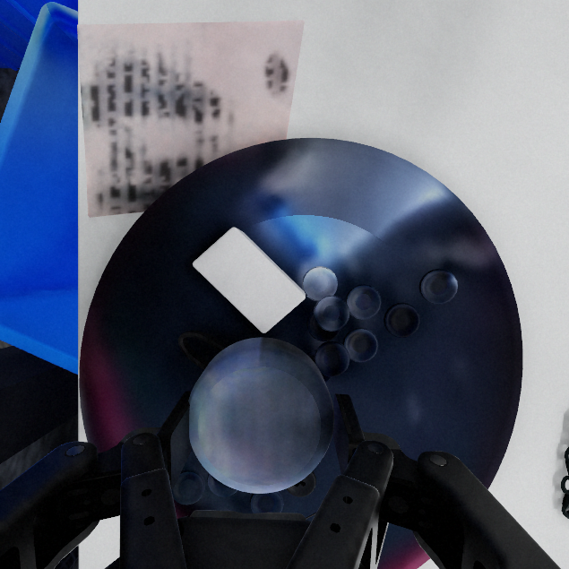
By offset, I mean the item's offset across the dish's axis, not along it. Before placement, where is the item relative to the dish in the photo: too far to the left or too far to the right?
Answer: It's too far to the left.
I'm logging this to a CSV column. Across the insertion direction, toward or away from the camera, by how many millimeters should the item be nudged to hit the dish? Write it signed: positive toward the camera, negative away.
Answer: 9
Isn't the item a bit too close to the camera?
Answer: No
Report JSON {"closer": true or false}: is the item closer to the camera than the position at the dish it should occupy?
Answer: {"closer": false}
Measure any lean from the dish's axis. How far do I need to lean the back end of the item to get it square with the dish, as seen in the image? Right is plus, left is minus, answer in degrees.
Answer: -3°
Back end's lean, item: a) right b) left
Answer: a
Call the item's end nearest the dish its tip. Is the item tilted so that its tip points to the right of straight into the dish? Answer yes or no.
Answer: no
